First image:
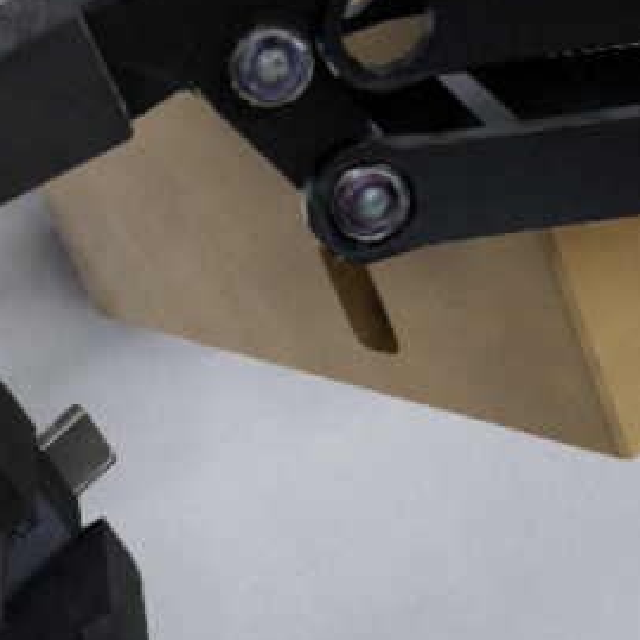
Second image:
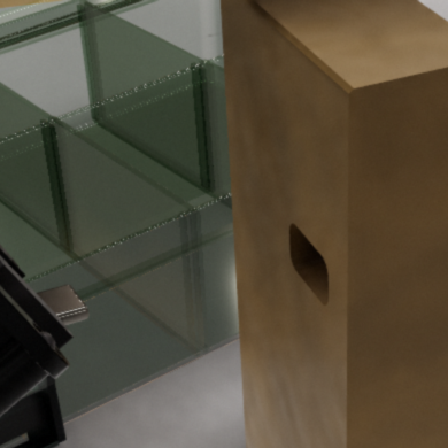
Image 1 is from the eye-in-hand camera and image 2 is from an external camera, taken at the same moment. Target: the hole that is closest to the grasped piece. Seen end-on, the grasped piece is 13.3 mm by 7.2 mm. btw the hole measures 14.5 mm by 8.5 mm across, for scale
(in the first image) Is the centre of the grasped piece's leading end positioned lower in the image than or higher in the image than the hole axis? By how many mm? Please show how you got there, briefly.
Leading end at [96, 431], hole at [359, 298]
Gap along the axis ≈ 35.1 mm
Pushed straight in, it lands at [343, 259]
Its miss has a component of 41.1 px toward the top of the picture
Scale that way ≈ 8.89 px/mm
Offset = 41.1 / 8.89 = 4.6 mm
=> higher, 4.6 mm
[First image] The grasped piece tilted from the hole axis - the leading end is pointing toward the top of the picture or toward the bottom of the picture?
up
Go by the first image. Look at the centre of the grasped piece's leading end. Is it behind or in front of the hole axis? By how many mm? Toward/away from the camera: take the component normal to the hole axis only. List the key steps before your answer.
The first image: leading end at [96, 431], hole at [359, 298]
The second image: leading end at [78, 300], hole at [308, 263]
Let g be the gap along the axis, d the offset away from the first image's camera, and s the offset downward in the first image
s ≈ -4.6 mm
In the first image it looks 30.0 mm out along the axis: 0.89 g + 0.46 d + 0.01 s = 30.0
In the second image it looks -3.2 mm across the axis (down is positive): 0.98 d + 0.17 s = -3.2
Solving: g = 35.0 mm, d = -2.5 mm
=> in front, 2.5 mm
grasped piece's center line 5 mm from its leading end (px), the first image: [62, 462]
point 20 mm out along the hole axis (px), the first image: [223, 394]
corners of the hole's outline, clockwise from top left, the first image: [314, 240], [358, 246], [404, 357], [359, 347]
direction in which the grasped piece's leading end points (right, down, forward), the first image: [0.72, -0.66, 0.21]
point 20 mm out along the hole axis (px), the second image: [184, 295]
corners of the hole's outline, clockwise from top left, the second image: [289, 217], [328, 263], [328, 311], [290, 263]
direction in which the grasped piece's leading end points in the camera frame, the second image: [0.91, -0.28, 0.31]
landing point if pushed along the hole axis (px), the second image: [294, 245]
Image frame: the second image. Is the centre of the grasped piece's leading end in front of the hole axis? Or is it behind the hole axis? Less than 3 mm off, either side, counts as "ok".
behind
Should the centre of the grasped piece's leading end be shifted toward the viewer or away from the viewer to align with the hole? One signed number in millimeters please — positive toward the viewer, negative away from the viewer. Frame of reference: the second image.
4.2
